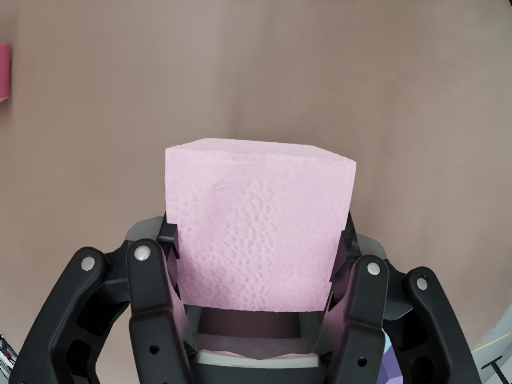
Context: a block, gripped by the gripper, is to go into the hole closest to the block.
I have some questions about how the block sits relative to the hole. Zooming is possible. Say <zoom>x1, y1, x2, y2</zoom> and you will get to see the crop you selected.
<zoom>110, 80, 390, 360</zoom>
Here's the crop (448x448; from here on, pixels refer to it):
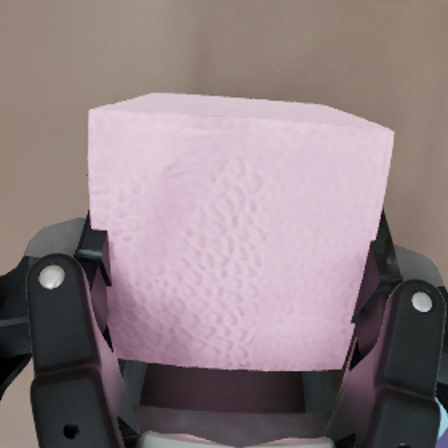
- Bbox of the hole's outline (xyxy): [116, 252, 337, 413]
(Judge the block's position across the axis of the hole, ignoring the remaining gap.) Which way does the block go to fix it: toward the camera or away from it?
Toward the camera, 1.4 mm.
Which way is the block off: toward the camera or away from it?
Away from the camera, 1.4 mm.
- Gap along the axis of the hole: 9.3 mm
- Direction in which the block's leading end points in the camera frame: [-0.07, 0.96, 0.26]
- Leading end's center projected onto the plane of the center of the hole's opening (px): (223, 321)
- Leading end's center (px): (225, 303)
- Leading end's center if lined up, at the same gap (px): (233, 307)
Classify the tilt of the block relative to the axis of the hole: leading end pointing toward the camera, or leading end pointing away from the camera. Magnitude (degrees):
Toward, 16°
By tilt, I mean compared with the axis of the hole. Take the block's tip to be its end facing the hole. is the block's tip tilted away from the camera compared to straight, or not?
no
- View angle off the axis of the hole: 37°
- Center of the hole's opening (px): (231, 325)
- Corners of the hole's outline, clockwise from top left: (153, 252), (312, 263), (337, 413), (116, 401)
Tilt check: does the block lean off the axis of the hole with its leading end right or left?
Right
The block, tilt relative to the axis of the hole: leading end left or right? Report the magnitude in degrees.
Right, 2°
